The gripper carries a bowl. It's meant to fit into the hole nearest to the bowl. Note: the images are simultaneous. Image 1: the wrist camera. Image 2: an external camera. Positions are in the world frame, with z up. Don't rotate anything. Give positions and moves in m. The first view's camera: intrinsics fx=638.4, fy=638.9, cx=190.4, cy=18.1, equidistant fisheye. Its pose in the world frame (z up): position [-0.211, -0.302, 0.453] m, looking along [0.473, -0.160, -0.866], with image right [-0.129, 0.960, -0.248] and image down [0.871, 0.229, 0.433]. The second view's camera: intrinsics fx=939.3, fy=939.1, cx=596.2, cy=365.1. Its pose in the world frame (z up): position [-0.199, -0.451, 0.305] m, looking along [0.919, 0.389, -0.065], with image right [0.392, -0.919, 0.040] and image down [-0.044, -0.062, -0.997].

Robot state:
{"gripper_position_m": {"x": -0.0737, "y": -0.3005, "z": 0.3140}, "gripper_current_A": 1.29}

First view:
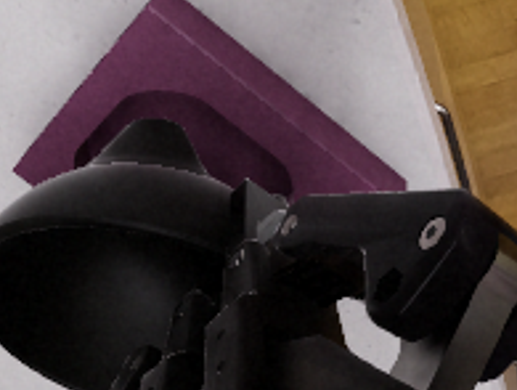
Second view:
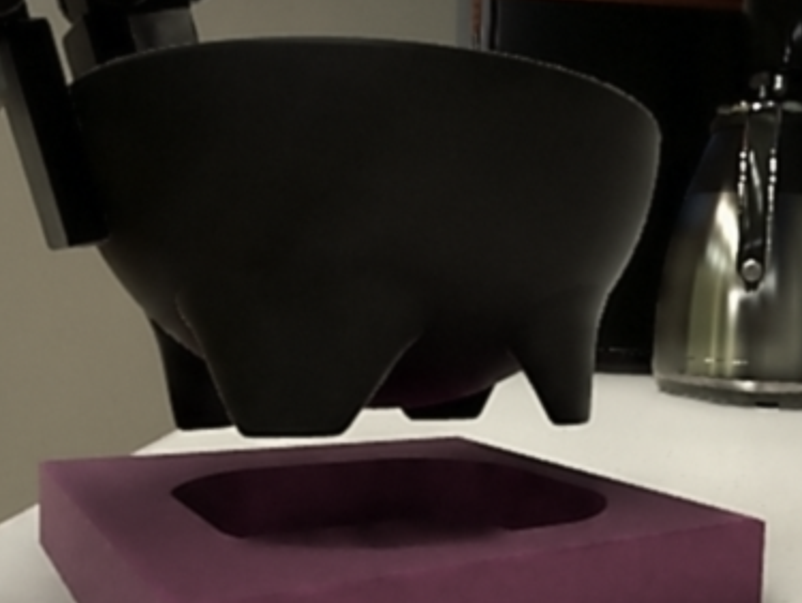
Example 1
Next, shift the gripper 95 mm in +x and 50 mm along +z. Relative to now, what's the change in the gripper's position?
{"x": 0.0950, "y": 0.0000, "z": 0.0500}
